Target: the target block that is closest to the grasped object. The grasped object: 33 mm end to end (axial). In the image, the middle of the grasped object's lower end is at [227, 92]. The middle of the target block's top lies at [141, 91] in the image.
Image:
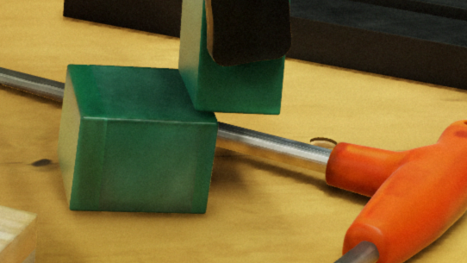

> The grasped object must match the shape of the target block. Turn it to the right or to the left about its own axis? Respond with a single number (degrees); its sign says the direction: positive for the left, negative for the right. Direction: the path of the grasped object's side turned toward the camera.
+1

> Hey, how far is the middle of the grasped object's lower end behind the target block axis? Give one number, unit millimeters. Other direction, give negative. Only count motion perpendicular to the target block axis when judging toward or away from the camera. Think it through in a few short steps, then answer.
Leading end at [227, 92], target block at [141, 91]
Gap along the axis ≈ 0.4 mm
Pushed straight on, it lands at [227, 93]
Its miss has a component of 6.5 px away from the viewer
Scale that way ≈ 1.32 px/mm
Offset = 6.5 / 1.32 = 4.9 mm
=> +4.9

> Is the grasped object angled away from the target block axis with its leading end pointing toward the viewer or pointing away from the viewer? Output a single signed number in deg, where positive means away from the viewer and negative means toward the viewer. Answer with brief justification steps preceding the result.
Leading end at [227, 92]
10 mm back along its center line: [231, 58]
If it were straight, that would be at [231, 58]
The difference has a component of 0.0 px away from the viewer
At about 1.26 px/mm, that's 0.0 / 1.26 = 0.0 mm
Its upper end leans asin(0.0 / 10) = 0° that way
=> 0
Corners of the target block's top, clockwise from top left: [66, 62], [198, 67], [220, 122], [80, 117]
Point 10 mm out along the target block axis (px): [144, 57]
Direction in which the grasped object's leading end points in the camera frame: [-0.12, 0.92, 0.37]
